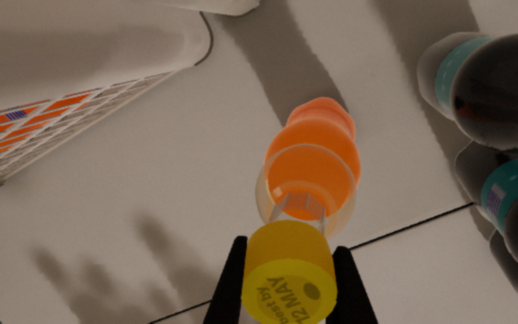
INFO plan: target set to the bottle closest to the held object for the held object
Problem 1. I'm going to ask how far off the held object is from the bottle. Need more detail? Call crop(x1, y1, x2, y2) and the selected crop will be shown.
crop(200, 124, 400, 324)
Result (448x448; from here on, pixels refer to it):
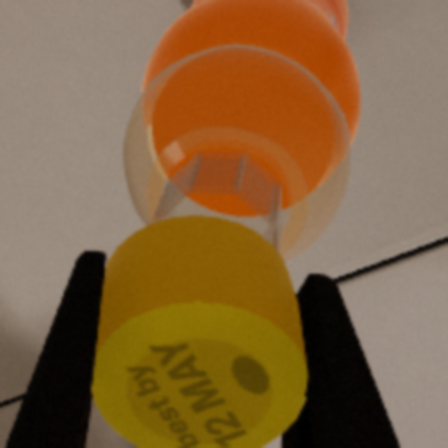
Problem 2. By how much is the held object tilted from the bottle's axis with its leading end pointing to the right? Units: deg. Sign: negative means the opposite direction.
-11
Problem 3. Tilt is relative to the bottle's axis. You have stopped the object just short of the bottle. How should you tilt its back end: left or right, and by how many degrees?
Left, 11°
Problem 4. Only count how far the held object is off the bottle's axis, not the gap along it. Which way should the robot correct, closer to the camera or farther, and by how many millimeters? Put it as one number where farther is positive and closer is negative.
+5.4 mm
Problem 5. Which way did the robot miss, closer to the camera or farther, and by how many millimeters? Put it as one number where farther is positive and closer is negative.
-5.4 mm
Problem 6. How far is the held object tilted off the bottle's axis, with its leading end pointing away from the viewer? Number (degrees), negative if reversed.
-6
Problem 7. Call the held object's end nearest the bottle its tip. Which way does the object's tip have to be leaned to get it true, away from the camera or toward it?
Away
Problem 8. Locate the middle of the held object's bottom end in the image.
(195, 293)
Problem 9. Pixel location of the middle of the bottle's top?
(215, 242)
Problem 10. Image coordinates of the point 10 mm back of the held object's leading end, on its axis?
(197, 342)
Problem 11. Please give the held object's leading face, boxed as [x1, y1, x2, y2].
[100, 215, 291, 363]
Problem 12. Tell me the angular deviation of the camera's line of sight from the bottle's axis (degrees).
30
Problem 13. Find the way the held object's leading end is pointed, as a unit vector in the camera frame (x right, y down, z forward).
[0.04, -0.45, 0.89]
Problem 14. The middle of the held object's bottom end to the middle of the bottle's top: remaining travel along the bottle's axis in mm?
25.3 mm
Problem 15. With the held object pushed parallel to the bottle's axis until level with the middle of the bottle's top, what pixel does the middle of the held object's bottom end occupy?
(215, 213)
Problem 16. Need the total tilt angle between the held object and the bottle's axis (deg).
12
